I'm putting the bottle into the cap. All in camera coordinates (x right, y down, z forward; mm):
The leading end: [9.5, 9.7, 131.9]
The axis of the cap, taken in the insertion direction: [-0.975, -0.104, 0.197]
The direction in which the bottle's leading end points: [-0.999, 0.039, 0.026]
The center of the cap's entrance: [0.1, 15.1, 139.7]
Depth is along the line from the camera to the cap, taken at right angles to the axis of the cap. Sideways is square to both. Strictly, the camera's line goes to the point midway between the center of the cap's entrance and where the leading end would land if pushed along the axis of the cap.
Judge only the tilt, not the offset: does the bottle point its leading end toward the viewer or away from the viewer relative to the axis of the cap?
toward

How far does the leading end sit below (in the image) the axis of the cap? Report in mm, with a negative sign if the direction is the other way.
-5.8

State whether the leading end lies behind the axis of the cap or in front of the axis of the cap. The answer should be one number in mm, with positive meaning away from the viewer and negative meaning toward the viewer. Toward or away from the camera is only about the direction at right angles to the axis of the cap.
-6.5

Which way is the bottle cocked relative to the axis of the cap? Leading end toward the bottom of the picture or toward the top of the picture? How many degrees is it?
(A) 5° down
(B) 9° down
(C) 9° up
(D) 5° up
B
